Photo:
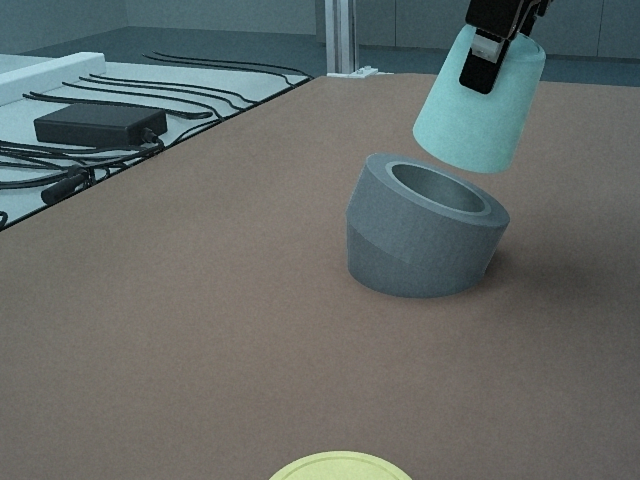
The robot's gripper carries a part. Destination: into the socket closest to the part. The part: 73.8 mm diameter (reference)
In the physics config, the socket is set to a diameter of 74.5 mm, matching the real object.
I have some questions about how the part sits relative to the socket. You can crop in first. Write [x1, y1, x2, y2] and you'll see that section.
[370, 50, 570, 250]
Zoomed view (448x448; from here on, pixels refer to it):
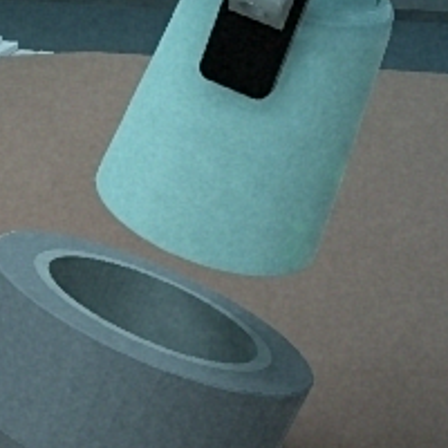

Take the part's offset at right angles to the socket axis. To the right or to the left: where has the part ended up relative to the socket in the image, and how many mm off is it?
To the right, 2.7 mm

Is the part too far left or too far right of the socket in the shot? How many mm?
Right, 2.7 mm

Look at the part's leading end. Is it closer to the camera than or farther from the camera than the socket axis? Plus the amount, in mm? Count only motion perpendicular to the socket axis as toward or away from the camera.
Unclear from this view: somewhere between 9.0 mm closer and 3.0 mm farther. I'd look again from closer, or from another side.

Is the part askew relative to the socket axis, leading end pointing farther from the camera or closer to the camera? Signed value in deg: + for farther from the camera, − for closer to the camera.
13

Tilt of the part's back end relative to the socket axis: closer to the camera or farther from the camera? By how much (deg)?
closer, 13 deg

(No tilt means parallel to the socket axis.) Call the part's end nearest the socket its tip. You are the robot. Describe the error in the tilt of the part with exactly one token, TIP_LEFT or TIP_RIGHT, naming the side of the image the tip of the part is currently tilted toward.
TIP_RIGHT

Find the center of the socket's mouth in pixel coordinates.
(153,307)

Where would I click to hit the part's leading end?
(206,211)

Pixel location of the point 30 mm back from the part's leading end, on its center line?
(240,128)

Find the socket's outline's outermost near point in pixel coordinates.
(139,337)

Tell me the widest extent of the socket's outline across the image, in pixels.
228 px

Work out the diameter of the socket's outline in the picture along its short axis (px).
61 px

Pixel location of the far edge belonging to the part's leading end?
(224,169)

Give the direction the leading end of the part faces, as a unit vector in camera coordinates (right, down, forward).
[-0.24, 0.78, 0.57]

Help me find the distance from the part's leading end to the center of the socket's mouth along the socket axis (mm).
37.0 mm

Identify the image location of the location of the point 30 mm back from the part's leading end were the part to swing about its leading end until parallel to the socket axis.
(246,124)

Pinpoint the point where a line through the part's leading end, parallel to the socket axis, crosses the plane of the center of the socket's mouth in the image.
(159,314)
